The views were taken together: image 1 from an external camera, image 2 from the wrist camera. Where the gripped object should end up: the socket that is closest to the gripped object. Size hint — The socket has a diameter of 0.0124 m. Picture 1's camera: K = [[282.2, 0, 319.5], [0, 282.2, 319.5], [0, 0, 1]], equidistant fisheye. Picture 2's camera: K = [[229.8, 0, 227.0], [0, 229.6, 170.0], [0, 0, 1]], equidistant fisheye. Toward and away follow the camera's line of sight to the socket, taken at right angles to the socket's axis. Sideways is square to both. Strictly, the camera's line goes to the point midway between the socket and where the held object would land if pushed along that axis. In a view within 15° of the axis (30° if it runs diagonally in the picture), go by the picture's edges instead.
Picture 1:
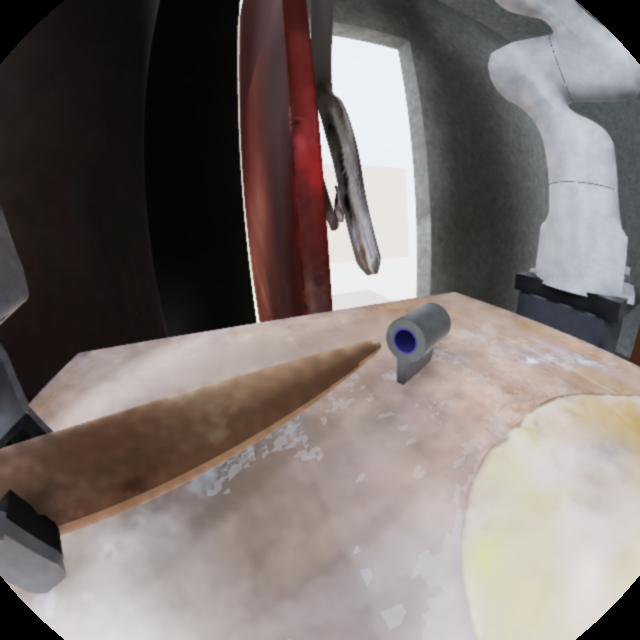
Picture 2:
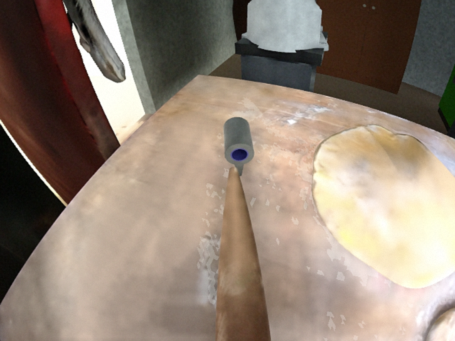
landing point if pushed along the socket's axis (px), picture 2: (232, 152)
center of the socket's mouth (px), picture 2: (239, 154)
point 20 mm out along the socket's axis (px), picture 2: (241, 173)
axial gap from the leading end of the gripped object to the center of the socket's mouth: 17.2 mm
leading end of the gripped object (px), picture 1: (377, 344)
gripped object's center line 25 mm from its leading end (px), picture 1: (342, 362)
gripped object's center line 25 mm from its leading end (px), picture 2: (235, 195)
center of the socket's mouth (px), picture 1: (405, 341)
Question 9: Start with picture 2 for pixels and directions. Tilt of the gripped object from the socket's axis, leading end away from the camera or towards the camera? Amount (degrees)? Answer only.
1.9° away
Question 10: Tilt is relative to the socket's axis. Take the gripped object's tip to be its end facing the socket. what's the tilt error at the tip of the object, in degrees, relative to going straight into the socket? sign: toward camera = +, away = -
-1.9°
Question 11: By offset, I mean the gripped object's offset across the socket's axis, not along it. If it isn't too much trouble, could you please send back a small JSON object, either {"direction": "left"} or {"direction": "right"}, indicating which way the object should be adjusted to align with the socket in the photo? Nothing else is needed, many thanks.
{"direction": "right"}
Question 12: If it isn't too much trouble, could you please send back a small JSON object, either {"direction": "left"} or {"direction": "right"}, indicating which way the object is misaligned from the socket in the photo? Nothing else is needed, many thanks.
{"direction": "left"}
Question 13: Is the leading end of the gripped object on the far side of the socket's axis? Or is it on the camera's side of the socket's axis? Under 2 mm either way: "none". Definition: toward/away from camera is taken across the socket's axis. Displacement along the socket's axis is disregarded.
camera's side
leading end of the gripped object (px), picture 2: (233, 168)
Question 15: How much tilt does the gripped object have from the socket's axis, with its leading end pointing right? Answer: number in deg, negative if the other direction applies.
0.6
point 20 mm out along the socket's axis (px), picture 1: (383, 355)
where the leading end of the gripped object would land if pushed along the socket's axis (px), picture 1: (395, 333)
